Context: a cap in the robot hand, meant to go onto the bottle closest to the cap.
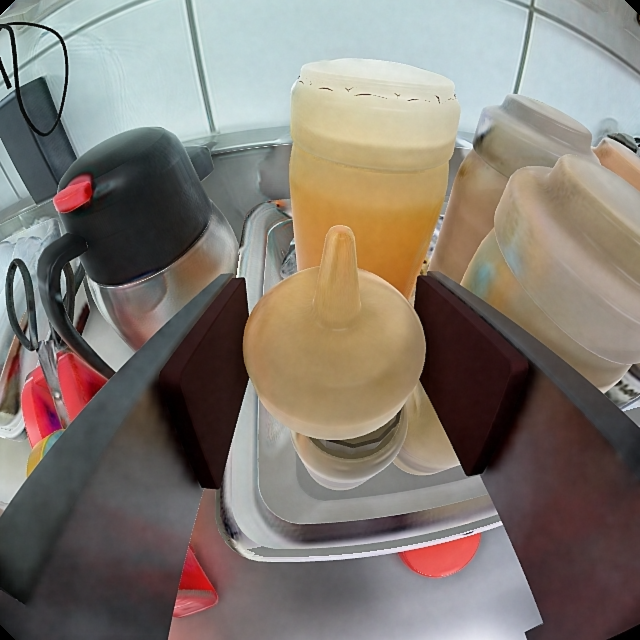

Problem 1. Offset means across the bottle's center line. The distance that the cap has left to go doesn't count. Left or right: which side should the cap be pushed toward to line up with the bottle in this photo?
right
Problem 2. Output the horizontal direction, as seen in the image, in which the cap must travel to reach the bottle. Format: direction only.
right
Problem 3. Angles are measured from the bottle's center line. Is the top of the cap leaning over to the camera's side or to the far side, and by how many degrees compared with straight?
To the far side, 2 degrees.
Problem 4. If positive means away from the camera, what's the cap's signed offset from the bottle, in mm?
-2.7 mm
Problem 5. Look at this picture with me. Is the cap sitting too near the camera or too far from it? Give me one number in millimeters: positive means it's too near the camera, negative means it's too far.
+2.7 mm
